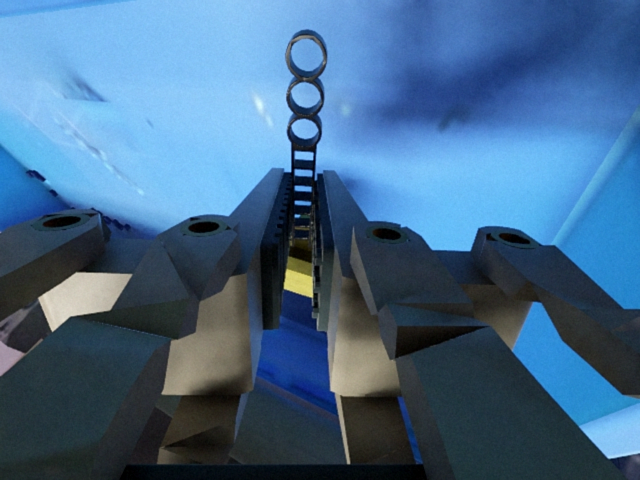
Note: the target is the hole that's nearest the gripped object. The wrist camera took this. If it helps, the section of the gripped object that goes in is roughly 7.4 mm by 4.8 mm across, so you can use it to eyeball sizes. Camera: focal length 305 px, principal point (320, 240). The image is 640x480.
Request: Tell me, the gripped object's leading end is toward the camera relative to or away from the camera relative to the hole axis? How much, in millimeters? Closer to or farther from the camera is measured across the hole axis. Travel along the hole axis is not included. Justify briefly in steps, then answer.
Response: Leading end at (301, 242), hole at (300, 247)
Gap along the axis ≈ 3.6 mm
Pushed straight in, it lands at (301, 245)
Its miss has a component of 1.2 px away from the camera
Scale that way ≈ 2.38 px/mm
Offset = 1.2 / 2.38 = 0.5 mm
So: away, 0.5 mm
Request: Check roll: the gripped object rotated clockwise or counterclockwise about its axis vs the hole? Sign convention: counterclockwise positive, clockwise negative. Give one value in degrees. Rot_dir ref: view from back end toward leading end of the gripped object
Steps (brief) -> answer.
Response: Across its leading end, its midline runs from (291, 242) to (311, 243)
Matched to the hole, that would run from (292, 240) to (310, 245)
So it's rolled about 14° counterclockwise
So: 14
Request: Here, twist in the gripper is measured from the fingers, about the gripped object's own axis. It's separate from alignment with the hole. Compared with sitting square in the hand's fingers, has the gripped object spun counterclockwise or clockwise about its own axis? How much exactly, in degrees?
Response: clockwise, 2°
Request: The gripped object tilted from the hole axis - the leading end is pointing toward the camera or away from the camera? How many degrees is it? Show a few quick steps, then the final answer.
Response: Leading end at (301, 242)
50 mm back along its center line: (305, 114)
If it were straight, that would be at (303, 170)
The difference has a component of 67.3 px away from the camera
At about 3.29 px/mm, that's 67.3 / 3.29 = 20.5 mm
Its back end leans asin(20.5 / 50) = 24° that way, so its leading end points toward the camera
So: toward, 24°
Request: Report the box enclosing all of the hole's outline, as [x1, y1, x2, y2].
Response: [280, 230, 319, 263]
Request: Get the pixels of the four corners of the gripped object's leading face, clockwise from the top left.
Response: (292, 237), (311, 239), (310, 247), (291, 246)
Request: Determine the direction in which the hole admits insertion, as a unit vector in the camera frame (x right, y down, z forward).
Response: [-0.06, 0.34, 0.94]
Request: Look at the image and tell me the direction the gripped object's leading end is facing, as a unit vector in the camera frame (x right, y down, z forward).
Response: [-0.06, 0.70, 0.71]
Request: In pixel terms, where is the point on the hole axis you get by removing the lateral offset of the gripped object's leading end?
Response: (300, 244)
